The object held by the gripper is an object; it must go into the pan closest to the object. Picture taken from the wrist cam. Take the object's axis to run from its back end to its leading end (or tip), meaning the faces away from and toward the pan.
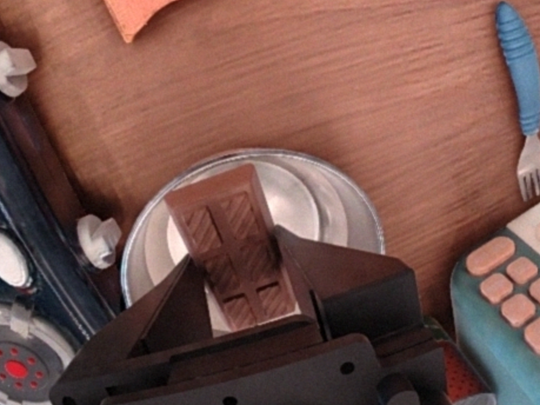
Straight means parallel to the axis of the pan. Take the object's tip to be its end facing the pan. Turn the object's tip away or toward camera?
away

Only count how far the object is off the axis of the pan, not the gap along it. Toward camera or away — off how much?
23 mm toward the camera.

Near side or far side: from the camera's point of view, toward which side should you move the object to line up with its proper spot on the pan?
Far side
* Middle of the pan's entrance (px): (259, 285)
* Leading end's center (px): (236, 250)
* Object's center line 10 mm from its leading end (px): (239, 265)
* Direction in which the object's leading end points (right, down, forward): [-0.13, -0.46, 0.88]
